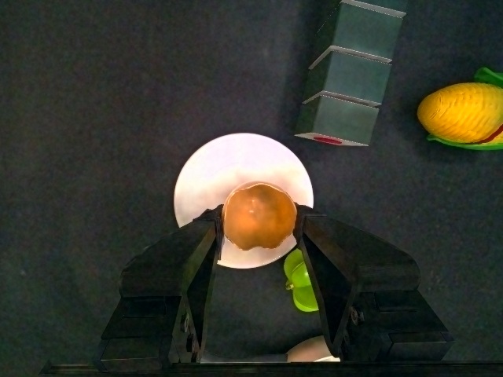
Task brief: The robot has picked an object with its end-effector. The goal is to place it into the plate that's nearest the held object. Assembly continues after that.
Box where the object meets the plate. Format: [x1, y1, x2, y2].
[160, 70, 380, 290]
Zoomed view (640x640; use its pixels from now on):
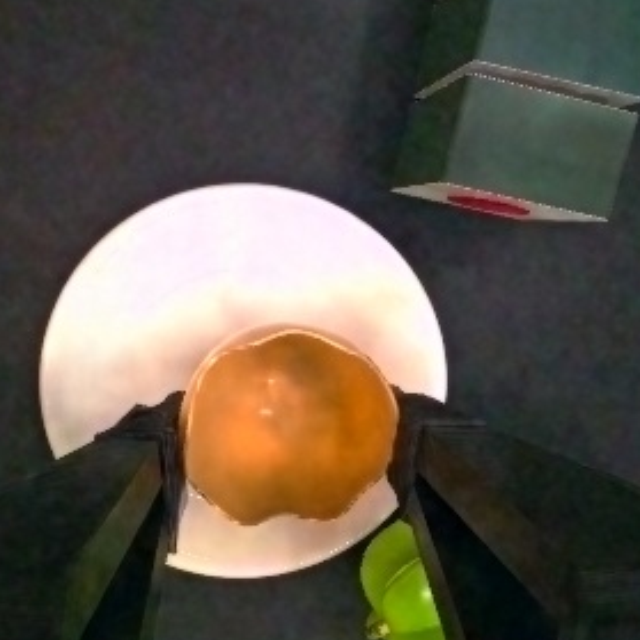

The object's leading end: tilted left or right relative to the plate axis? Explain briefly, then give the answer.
Leading end at [267, 376]
30 mm back along its center line: [292, 440]
If it were straight, that would be at [280, 413]
The difference has a component of 11.7 px right
At about 5.19 px/mm, that's 11.7 / 5.19 = 2.3 mm
Its back end leans asin(2.3 / 30) = 4° that way, so its leading end points left
So: Left

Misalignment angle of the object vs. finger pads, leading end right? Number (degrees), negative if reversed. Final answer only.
-9

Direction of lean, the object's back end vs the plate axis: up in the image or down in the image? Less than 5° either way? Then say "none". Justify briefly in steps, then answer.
Leading end at [267, 376]
30 mm back along its center line: [292, 440]
If it were straight, that would be at [280, 413]
The difference has a component of 28.1 px down in the image
At about 4.98 px/mm, that's 28.1 / 4.98 = 5.6 mm
Its back end leans asin(5.6 / 30) = 11° that way, so its leading end points up in the image
So: Down

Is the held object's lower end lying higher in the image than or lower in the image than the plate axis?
Higher

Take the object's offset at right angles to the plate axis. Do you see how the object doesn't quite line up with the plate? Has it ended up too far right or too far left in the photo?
It's ended up too far right.

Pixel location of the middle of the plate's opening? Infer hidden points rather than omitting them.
[245, 392]

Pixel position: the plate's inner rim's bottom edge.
[246, 560]

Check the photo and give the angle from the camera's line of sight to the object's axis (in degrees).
26

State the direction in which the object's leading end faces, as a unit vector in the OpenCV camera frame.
[-0.16, -0.37, 0.92]

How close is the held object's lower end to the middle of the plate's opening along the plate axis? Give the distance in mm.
5.8 mm

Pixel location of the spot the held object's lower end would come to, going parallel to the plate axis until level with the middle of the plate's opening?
[265, 370]

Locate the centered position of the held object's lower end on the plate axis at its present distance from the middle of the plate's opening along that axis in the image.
[246, 398]

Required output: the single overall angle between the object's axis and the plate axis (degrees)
12
